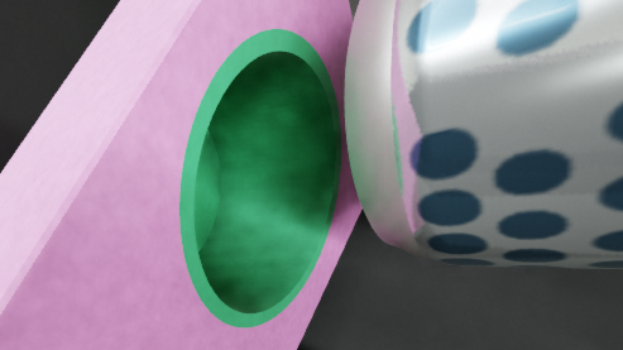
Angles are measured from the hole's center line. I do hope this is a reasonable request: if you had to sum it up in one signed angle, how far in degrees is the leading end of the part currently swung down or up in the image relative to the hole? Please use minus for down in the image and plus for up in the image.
-10°

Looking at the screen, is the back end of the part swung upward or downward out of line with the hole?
upward

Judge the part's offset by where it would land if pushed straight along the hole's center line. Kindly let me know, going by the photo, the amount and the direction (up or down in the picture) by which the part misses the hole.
Up, 13.3 mm

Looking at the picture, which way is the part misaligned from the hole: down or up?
Up

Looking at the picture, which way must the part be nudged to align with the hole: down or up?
Down

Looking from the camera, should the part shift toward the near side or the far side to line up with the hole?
Near side

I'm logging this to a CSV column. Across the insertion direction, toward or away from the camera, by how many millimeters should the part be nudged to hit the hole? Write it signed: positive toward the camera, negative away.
7.2
